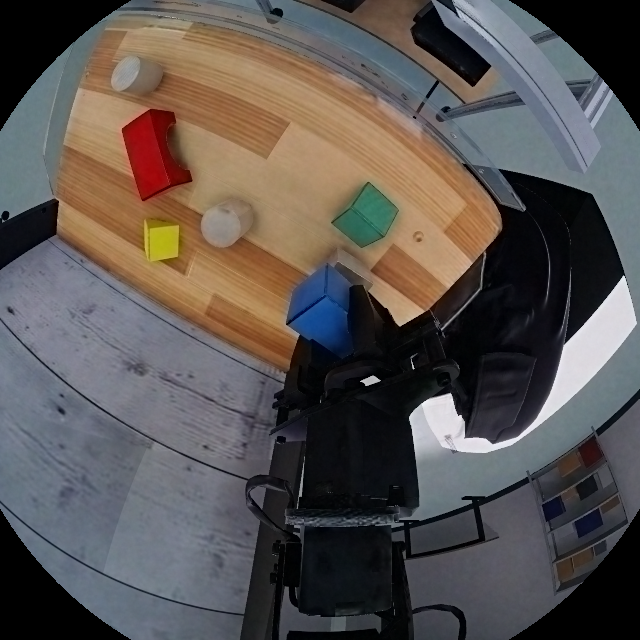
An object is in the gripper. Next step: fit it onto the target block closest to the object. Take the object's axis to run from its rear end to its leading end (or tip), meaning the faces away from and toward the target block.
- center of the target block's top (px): [343, 289]
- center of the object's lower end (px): [344, 306]
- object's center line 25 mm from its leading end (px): [345, 336]
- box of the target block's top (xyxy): [312, 260, 374, 315]
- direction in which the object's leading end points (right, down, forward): [0.04, -0.70, 0.71]
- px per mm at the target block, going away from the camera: 1.3
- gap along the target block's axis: 18.0 mm
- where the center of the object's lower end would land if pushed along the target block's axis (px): [343, 291]

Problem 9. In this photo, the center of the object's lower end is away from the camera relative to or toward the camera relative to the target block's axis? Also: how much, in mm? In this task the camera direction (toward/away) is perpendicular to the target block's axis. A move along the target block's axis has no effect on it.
away, 1.6 mm

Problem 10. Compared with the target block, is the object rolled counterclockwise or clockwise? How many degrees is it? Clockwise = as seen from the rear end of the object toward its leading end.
clockwise, 13 degrees

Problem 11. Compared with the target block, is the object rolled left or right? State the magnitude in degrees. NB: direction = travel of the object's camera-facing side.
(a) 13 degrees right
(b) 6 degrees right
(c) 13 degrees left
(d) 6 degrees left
a

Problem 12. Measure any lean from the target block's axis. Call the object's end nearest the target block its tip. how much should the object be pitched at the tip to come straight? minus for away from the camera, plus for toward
-9°

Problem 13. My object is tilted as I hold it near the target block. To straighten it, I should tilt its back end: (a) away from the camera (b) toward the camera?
b
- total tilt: 9 degrees
